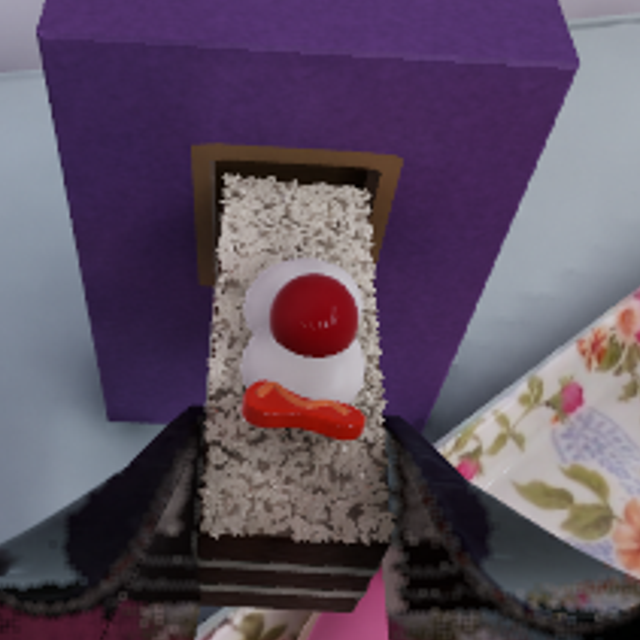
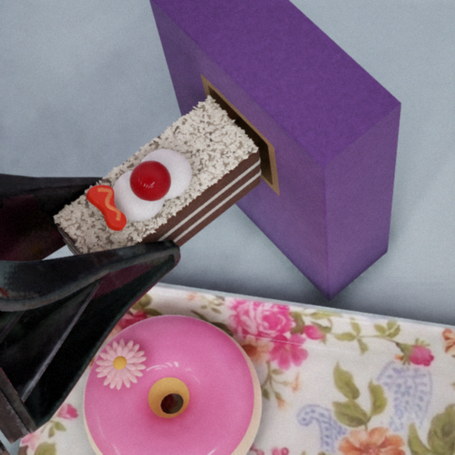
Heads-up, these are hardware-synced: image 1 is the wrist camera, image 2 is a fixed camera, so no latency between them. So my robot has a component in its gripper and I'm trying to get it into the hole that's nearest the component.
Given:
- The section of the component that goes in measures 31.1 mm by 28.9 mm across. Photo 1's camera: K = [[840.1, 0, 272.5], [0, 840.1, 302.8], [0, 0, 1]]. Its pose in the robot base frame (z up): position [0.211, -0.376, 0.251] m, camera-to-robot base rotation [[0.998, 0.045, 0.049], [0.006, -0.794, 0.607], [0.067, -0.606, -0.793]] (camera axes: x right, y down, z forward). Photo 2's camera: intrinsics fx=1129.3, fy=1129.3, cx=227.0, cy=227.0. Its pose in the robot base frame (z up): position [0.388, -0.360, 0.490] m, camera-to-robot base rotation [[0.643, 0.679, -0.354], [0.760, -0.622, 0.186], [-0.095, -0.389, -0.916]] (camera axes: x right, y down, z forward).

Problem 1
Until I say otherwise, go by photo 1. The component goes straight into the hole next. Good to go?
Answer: Not yet. Turn the component 3° counterclockwise, as seen from its rear end. Then slide it straight in.

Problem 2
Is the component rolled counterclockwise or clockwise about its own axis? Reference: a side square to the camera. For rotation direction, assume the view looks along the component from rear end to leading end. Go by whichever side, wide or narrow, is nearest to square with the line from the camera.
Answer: Clockwise

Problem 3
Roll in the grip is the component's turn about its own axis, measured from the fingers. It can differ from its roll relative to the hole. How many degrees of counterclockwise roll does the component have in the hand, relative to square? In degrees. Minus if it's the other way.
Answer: -7
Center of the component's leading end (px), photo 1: (286, 231)
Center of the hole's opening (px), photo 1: (289, 225)
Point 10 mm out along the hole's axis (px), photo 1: (289, 262)
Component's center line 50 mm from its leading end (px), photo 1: (286, 446)
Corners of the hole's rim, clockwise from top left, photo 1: (210, 158), (382, 167), (356, 282), (209, 275)
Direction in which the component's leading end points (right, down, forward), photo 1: [0.01, -0.78, 0.62]
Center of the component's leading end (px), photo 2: (237, 138)
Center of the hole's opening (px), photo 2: (241, 136)
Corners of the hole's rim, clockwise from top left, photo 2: (207, 84), (267, 143), (273, 186), (217, 130)
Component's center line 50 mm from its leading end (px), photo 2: (130, 221)
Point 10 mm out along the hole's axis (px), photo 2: (220, 153)
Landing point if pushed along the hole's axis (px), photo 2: (240, 135)
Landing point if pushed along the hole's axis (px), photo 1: (286, 226)
